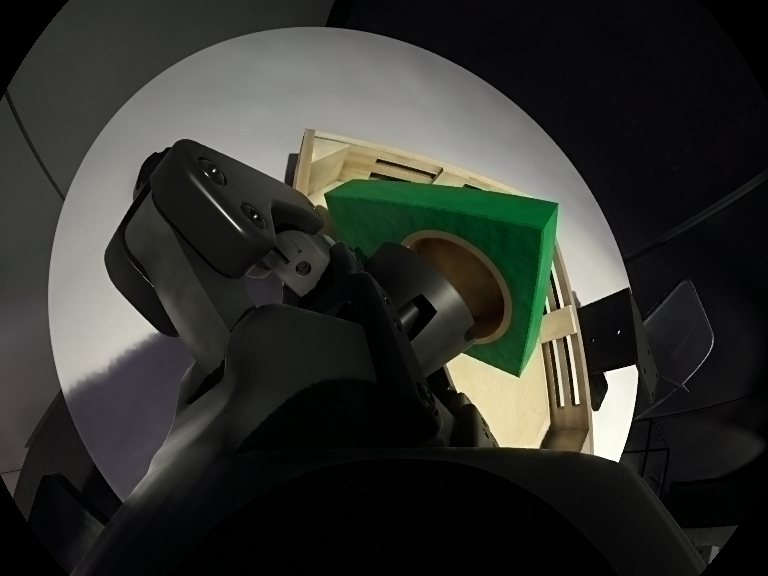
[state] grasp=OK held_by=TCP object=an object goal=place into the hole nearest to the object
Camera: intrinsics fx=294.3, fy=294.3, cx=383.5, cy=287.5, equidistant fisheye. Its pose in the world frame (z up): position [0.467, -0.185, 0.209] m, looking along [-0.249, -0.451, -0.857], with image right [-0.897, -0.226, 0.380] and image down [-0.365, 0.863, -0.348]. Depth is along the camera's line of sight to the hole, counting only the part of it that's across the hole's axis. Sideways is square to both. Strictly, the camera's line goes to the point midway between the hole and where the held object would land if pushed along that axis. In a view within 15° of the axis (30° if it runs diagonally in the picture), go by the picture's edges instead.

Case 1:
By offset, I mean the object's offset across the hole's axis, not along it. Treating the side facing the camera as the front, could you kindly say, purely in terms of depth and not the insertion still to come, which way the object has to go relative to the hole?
Toward the back
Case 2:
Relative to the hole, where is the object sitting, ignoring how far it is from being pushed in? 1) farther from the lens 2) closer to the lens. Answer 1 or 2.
2
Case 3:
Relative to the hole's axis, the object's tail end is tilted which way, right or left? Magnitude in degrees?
Left, 2°
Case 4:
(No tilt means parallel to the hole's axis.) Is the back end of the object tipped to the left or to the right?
left
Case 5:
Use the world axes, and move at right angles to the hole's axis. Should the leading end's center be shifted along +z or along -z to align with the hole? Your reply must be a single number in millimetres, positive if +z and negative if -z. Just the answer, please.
-6.3
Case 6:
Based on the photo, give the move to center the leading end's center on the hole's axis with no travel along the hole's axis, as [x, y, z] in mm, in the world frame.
[-7.2, 4.2, -6.3]
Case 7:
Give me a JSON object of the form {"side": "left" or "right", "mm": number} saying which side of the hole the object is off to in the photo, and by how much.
{"side": "left", "mm": 7.3}
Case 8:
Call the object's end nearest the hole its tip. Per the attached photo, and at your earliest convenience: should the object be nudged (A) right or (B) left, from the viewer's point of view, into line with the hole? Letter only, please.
A
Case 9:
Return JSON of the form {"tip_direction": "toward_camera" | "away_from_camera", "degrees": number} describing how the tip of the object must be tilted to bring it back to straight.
{"tip_direction": "away_from_camera", "degrees": 14}
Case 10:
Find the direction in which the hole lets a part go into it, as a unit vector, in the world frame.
[-0.51, -0.86, 0.00]
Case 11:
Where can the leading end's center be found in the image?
(422, 298)
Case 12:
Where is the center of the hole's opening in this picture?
(448, 292)
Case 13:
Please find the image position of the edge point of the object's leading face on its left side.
(376, 250)
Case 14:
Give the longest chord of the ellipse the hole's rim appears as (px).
122 px
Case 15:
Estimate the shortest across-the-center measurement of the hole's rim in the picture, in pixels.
79 px
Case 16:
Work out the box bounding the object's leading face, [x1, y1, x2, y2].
[376, 242, 476, 347]
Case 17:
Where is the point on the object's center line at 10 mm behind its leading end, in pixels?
(407, 312)
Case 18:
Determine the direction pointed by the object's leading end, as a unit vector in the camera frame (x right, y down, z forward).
[0.72, -0.63, 0.29]
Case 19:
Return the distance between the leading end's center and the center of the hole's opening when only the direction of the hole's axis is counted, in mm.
19.0 mm
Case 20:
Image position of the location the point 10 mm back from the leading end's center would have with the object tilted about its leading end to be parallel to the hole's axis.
(409, 311)
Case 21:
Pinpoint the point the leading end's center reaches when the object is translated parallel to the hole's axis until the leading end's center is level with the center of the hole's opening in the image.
(444, 275)
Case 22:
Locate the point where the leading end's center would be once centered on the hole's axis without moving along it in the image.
(427, 315)
